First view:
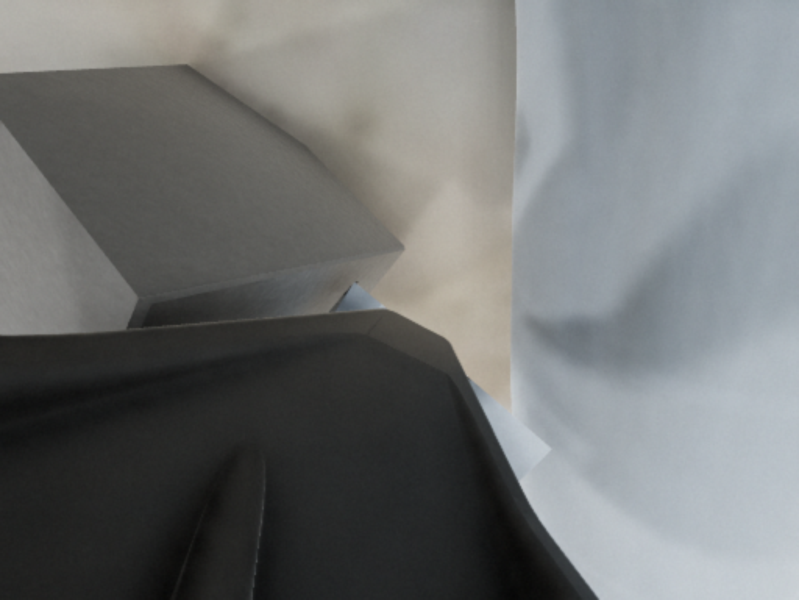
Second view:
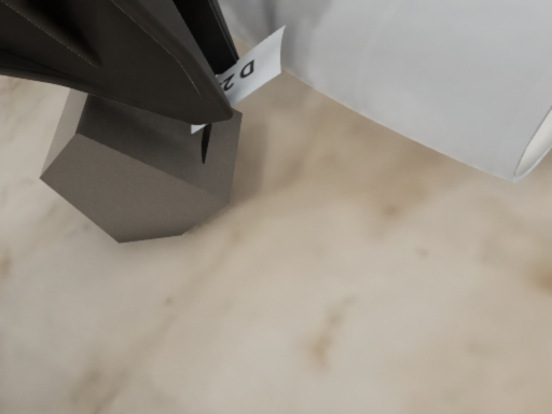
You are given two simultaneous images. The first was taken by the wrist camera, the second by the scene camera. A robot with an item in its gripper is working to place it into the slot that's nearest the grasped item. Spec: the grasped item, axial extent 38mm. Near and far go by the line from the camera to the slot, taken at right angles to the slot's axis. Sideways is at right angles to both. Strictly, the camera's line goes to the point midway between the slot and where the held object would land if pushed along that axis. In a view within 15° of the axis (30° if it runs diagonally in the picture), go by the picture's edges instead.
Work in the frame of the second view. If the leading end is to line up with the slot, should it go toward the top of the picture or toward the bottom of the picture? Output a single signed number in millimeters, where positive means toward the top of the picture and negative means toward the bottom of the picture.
-8.3

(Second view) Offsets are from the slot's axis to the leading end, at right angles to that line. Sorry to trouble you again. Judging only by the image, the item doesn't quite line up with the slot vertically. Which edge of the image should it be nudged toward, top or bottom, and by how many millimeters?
Bottom, 8.3 mm

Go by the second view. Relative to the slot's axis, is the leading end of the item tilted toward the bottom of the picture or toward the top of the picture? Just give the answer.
up

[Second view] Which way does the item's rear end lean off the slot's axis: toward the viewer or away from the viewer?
away

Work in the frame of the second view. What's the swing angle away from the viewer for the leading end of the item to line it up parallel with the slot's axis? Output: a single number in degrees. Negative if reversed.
4
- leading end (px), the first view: x=323, y=323
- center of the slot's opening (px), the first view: x=326, y=318
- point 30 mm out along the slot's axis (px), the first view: x=443, y=450
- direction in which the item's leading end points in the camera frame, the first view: [-0.73, -0.67, 0.08]
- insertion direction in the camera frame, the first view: [-0.68, -0.71, 0.18]
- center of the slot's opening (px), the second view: x=206, y=136
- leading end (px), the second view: x=192, y=110
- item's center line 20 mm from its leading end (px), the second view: x=236, y=78
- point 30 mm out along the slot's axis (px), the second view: x=265, y=86
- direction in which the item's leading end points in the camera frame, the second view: [-0.70, 0.33, 0.64]
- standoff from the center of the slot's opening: 2.5 mm
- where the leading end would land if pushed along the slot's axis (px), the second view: x=188, y=114
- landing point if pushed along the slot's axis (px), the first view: x=313, y=311

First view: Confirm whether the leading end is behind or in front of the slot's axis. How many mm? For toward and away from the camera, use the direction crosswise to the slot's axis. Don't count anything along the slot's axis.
in front, 8.3 mm

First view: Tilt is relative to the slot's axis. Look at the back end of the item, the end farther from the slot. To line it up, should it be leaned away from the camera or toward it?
Toward it

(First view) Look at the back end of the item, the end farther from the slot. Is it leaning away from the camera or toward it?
Away
